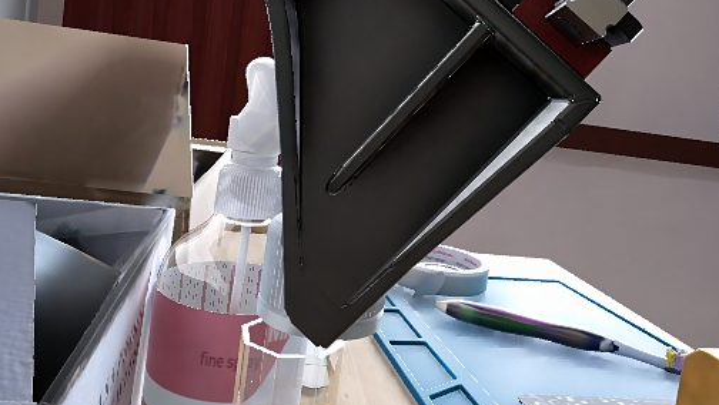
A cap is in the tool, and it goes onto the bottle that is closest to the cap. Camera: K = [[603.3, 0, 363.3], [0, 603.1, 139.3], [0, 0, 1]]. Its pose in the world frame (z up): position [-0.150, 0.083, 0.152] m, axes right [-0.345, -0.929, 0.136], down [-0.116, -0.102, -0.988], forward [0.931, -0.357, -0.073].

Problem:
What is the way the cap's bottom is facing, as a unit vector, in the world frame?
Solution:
[0.00, 0.00, -1.00]

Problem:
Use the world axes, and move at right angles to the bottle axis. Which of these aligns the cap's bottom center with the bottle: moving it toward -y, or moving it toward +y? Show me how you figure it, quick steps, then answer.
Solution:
Move to the right ≈ -6.2 mm, along [-0.31, -0.95, 0.00]
Move further from the camera ≈ -0.5 mm, along [0.95, -0.31, 0.00]
y: -6.2 × -0.95 + -0.5 × -0.31 = 6.0 mm
Answer: +y

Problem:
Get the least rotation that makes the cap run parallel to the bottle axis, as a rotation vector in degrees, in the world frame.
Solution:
[0, 0, 0]

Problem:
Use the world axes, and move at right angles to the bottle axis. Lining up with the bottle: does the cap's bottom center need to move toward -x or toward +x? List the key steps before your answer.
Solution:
Move to the right ≈ -6.2 mm, along [-0.31, -0.95, 0.00]
Move further from the camera ≈ -0.5 mm, along [0.95, -0.31, 0.00]
x: -6.2 × -0.31 + -0.5 × 0.95 = 1.4 mm
Answer: +x

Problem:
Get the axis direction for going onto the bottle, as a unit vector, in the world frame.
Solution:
[0.00, 0.00, -1.00]
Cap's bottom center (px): (319, 314)
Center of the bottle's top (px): (292, 335)
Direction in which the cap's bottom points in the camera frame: [-0.14, 0.99, 0.07]
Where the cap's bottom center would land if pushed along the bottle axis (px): (316, 337)
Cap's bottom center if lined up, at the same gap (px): (295, 312)
